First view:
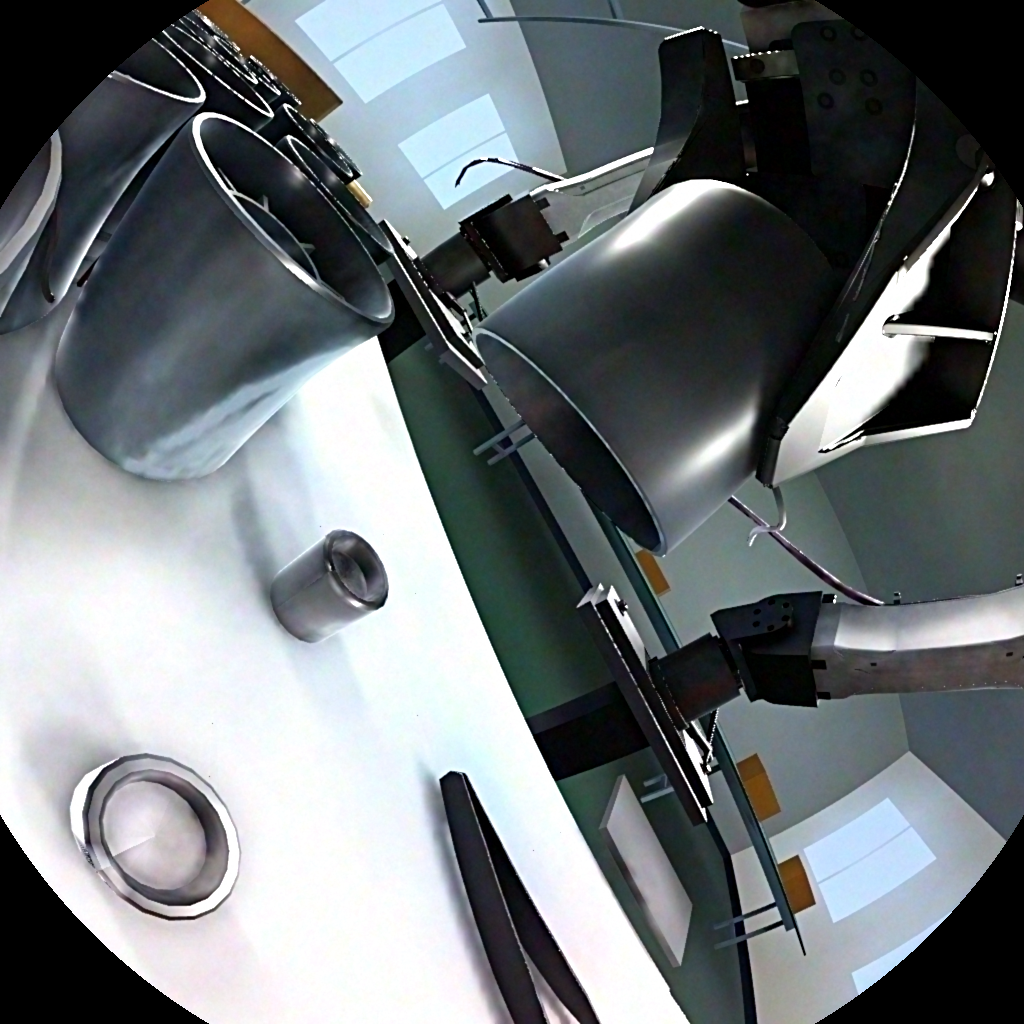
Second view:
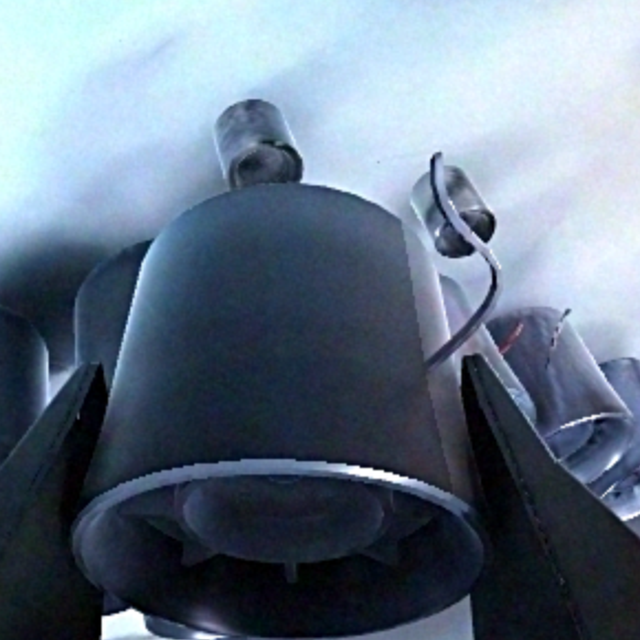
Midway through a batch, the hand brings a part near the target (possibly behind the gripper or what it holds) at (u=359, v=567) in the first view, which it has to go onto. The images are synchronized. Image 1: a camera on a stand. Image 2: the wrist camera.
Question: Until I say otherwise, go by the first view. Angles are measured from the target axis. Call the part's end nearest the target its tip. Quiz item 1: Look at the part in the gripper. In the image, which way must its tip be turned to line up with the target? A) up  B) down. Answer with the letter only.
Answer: A
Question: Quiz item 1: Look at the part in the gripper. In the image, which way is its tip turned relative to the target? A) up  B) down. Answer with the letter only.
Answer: B
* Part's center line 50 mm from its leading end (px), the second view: [282, 574]
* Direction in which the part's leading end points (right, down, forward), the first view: [-0.76, 0.64, 0.05]
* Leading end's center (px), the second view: [288, 303]
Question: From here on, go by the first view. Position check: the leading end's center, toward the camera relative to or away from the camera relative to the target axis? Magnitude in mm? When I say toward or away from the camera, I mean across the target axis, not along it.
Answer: Away, 7.1 mm
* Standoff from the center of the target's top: 44.6 mm
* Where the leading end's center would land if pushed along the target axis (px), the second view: [242, 159]
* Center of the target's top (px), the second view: [265, 175]
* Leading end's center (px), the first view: [564, 445]
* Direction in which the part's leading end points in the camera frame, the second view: [0.01, -0.74, 0.67]
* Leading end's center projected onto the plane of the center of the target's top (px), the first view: [378, 561]
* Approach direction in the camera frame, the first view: [-0.84, 0.50, 0.23]
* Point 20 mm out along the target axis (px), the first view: [438, 516]
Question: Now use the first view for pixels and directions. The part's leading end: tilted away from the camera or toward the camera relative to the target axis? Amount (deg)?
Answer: Toward, 11 degrees
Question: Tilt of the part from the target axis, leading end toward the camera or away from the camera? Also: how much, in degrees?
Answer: Toward, 11 degrees
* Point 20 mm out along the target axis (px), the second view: [285, 232]
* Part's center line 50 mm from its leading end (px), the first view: [737, 303]
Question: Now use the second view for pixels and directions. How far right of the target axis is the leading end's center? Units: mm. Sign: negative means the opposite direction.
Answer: -3.6
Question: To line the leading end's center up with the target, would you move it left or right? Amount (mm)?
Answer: Right, 3.6 mm
